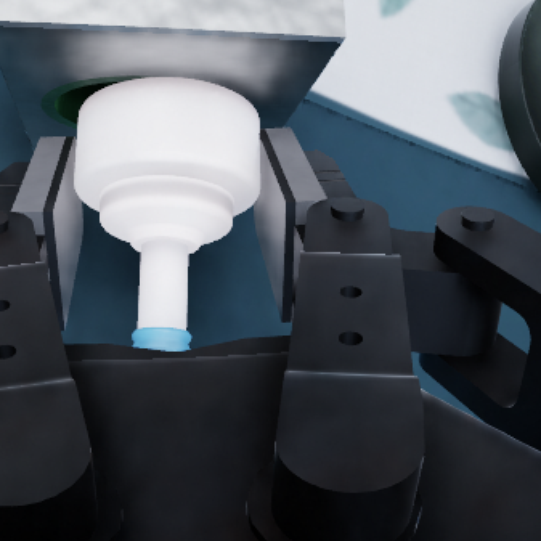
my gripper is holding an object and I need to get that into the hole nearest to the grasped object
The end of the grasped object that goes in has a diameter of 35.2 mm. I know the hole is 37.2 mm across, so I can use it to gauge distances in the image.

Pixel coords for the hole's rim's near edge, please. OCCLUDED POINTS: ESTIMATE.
(145, 81)
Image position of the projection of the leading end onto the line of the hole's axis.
(145, 128)
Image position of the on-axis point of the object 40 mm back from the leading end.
(162, 324)
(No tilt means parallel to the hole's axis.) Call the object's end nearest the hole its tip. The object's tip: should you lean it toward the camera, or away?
toward
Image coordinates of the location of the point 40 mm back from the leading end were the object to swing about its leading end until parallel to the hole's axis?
(161, 329)
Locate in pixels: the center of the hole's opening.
(146, 111)
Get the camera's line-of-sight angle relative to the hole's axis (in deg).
73°
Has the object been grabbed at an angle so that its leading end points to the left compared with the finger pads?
no
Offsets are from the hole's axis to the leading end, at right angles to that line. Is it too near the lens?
Yes
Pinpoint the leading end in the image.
(168, 121)
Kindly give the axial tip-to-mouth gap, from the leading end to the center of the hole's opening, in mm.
3.6 mm
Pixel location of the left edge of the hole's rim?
(54, 108)
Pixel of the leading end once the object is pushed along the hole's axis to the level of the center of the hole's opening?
(169, 103)
